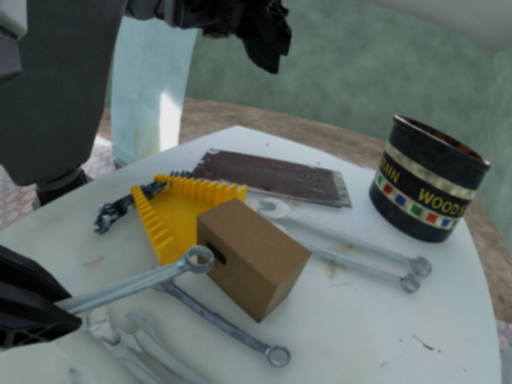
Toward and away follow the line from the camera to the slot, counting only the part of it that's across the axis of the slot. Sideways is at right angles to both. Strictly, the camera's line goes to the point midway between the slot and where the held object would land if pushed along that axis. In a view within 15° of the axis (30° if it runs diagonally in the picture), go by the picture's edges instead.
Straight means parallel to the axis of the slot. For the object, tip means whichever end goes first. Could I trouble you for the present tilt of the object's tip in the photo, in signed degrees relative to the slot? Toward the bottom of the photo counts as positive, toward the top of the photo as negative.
+7°
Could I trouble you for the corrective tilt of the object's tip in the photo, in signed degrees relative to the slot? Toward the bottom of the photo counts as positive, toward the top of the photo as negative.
-7°
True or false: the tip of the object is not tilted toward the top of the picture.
True
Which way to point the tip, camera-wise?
Toward the camera.
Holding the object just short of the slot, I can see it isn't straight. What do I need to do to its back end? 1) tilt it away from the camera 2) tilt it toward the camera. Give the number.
1
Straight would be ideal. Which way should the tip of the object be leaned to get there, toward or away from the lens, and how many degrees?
Toward the lens, 5°
